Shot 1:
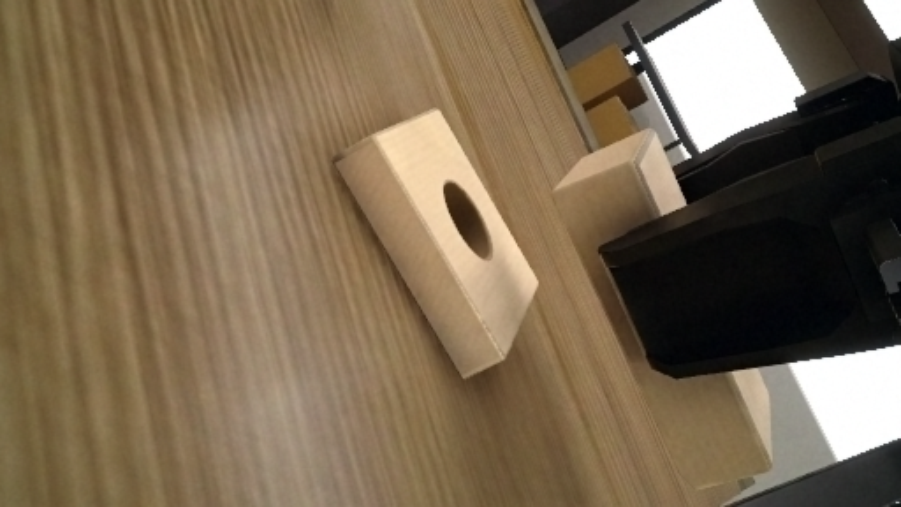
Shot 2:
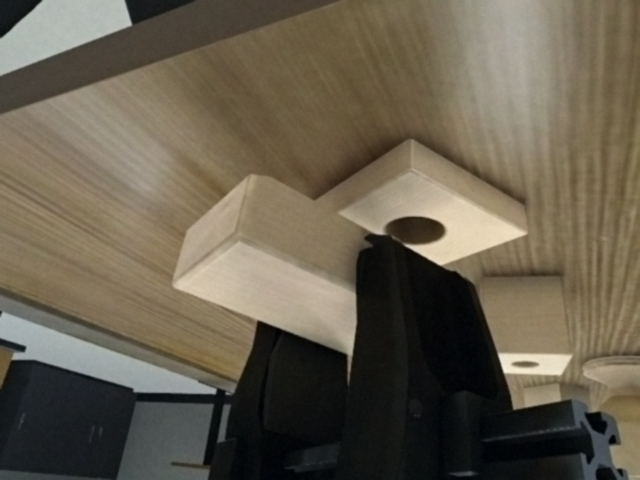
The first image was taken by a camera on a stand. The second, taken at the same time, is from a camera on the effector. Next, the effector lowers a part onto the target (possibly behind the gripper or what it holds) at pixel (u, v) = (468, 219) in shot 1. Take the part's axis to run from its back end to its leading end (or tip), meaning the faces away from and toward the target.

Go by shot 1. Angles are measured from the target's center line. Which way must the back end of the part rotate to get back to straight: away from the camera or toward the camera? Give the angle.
Away from the camera, 4°

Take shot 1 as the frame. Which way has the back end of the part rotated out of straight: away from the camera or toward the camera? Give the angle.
Toward the camera, 4°

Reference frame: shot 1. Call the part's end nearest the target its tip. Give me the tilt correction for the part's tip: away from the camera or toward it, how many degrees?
Toward the camera, 4°

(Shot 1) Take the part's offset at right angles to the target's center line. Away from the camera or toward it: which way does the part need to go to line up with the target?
toward

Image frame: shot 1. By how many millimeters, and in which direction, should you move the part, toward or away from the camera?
3.0 mm toward the camera

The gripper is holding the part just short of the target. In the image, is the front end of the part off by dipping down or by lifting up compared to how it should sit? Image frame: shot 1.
up

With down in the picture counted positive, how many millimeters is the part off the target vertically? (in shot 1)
31.1 mm
